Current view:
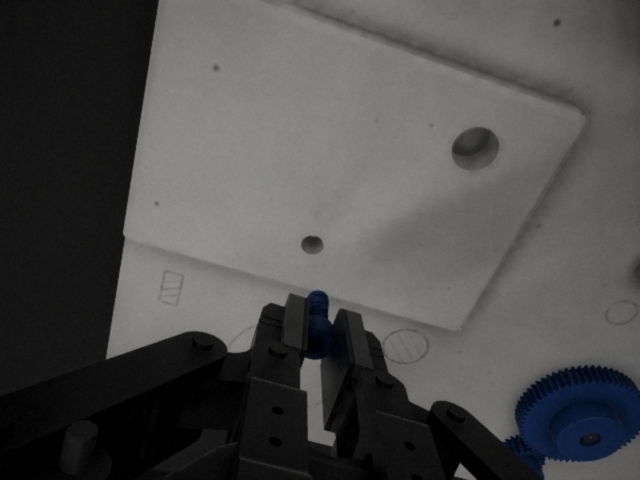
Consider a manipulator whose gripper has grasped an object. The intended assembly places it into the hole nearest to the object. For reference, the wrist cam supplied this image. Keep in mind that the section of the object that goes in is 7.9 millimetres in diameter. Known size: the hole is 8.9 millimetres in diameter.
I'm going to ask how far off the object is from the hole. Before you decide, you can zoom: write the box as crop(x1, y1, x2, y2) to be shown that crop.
crop(230, 210, 430, 410)
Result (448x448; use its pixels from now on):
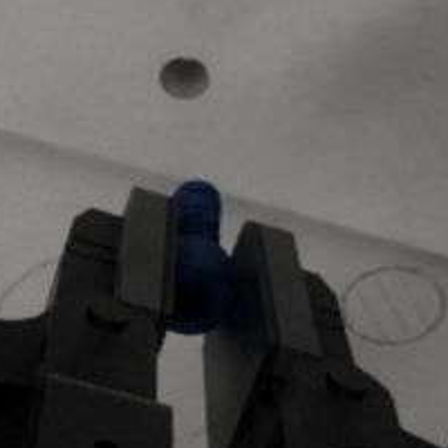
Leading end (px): (197, 201)
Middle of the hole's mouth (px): (184, 79)
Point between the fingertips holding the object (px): (191, 287)
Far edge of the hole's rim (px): (183, 99)
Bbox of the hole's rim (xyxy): [160, 58, 209, 99]
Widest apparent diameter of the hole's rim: 49 px
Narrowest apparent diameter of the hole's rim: 41 px
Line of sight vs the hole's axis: 33°
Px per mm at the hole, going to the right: 5.5
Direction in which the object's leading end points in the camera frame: [0.04, -0.41, 0.91]
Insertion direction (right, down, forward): [0.04, -0.53, 0.85]
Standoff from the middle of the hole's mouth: 31.0 mm
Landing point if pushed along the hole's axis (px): (204, 96)
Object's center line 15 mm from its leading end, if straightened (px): (193, 262)
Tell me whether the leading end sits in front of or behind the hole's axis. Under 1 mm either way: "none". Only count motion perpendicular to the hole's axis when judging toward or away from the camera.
Behind
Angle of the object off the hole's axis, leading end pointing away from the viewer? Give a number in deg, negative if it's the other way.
8
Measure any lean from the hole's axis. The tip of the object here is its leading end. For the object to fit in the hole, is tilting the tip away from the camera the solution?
No
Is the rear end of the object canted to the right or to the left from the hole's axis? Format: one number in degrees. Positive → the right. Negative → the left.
-1
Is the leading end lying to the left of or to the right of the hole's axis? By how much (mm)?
3.8 mm right
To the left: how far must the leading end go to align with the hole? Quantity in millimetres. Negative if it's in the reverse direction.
3.8
